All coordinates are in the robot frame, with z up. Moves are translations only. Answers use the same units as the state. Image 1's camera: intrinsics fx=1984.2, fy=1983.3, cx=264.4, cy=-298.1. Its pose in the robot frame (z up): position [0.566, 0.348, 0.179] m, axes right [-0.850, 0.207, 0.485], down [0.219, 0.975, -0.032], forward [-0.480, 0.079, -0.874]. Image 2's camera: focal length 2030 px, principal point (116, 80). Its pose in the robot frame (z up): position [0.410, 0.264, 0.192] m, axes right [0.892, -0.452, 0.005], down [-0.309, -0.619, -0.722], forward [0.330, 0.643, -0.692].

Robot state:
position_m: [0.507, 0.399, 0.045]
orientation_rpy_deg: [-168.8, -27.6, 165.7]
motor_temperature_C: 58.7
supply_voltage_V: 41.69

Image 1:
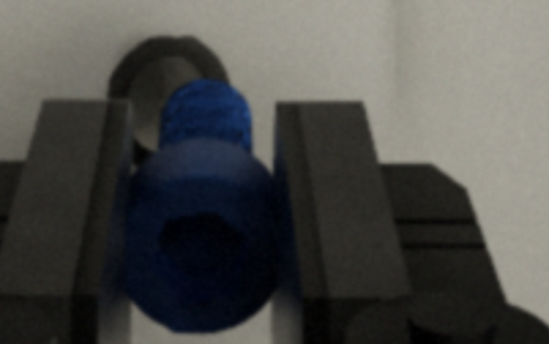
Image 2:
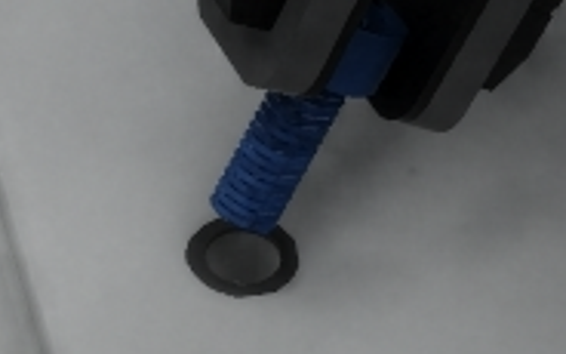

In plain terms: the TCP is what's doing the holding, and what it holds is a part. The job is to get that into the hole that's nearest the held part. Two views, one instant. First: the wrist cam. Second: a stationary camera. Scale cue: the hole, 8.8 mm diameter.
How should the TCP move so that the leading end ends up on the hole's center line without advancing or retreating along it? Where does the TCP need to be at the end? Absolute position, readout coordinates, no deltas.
[0.507, 0.398, 0.045]
